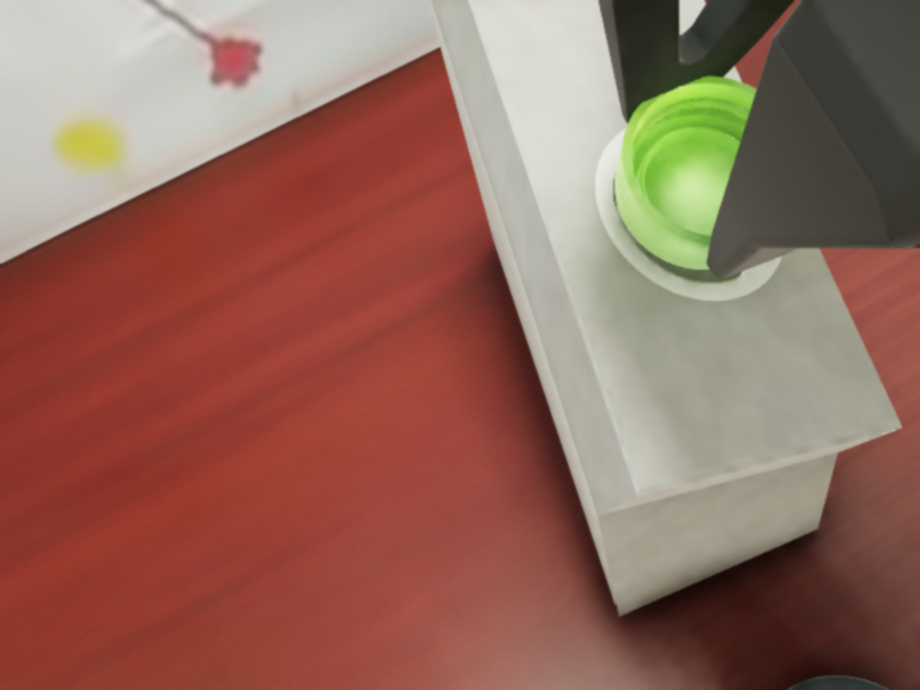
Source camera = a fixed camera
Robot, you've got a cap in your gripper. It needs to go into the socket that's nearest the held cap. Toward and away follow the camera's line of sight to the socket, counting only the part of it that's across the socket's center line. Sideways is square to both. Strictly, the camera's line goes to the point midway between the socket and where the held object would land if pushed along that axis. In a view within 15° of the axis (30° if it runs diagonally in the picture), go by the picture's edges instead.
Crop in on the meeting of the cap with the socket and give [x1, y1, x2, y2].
[560, 70, 880, 390]
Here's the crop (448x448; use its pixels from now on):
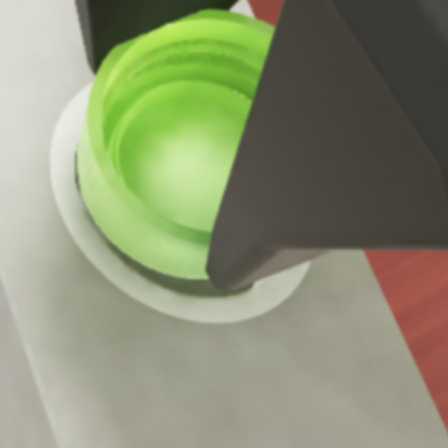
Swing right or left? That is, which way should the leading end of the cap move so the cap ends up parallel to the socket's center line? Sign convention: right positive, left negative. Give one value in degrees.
-6
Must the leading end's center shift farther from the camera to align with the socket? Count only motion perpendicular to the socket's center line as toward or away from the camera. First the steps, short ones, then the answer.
Leading end at (189, 173), socket at (184, 189)
Gap along the axis ≈ 4.4 mm
Pushed straight in, it lands at (174, 191)
Its miss has a component of 8.4 px closer to the camera
Scale that way ≈ 5.87 px/mm
Offset = 8.4 / 5.87 = 1.4 mm
Answer: Yes
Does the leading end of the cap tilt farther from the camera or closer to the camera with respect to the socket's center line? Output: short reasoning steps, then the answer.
If it were straight, the cap would be seen about 43° from end-on
It's seen about 30° from end-on
Its tail end leans 43 - 30 = 13° closer to the camera, so its leading end points farther from the camera
Answer: Farther
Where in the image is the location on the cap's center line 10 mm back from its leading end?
(210, 134)
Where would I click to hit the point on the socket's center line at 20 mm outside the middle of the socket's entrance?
(264, 98)
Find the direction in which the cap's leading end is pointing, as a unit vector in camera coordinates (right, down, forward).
[0.04, 0.28, 0.96]
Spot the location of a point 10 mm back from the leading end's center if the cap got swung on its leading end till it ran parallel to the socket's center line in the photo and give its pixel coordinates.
(228, 128)
